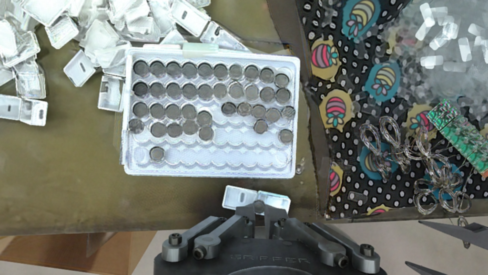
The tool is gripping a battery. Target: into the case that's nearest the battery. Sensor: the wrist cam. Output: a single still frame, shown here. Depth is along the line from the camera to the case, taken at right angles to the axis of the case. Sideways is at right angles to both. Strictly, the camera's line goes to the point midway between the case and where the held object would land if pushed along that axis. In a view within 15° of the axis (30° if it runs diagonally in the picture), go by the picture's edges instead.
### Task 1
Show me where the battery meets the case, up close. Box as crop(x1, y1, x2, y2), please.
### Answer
crop(200, 155, 320, 275)
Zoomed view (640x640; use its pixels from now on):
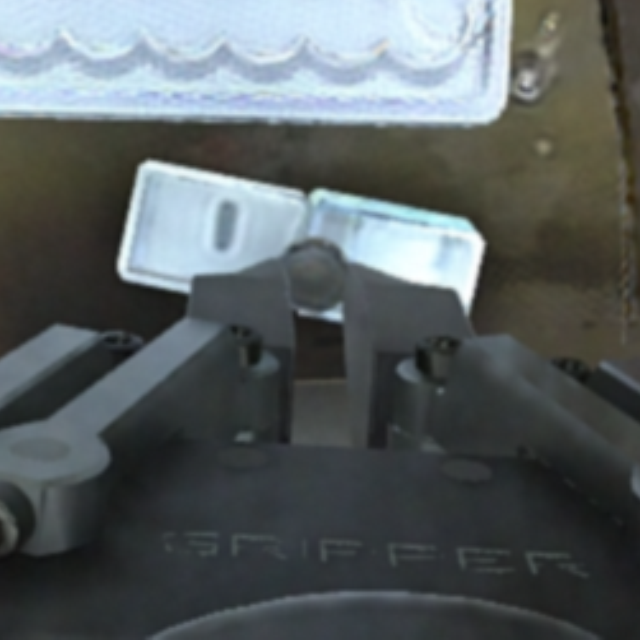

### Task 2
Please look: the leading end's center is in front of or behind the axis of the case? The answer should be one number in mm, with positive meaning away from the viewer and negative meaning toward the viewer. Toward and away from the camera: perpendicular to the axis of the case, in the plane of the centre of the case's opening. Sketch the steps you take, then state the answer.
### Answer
Leading end at (312, 270), case at (389, 273)
Gap along the axis ≈ 3.5 mm
Pushed straight in, it lands at (309, 264)
Its miss has a component of 43.7 px toward the viewer
Scale that way ≈ 6.34 px/mm
Offset = 43.7 / 6.34 = 6.9 mm
Final answer: -6.9

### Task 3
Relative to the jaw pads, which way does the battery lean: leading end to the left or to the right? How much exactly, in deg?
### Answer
Unclear from this view: somewhere between 19° left and 11° right. A closer look or another angle would help.

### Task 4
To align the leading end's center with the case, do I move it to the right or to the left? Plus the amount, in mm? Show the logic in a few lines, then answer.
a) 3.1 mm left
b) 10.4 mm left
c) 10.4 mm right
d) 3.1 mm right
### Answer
Leading end at (312, 270), case at (389, 273)
Gap along the axis ≈ 3.5 mm
Pushed straight in, it lands at (309, 264)
Its miss has a component of 67.6 px to the left
Scale that way ≈ 6.48 px/mm
Offset = 67.6 / 6.48 = 10.4 mm
Final answer: c
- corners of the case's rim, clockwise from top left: (322, 209), (477, 241), (455, 337), (300, 306)
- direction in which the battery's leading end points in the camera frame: [0.02, -0.08, 1.00]
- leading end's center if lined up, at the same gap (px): (393, 280)
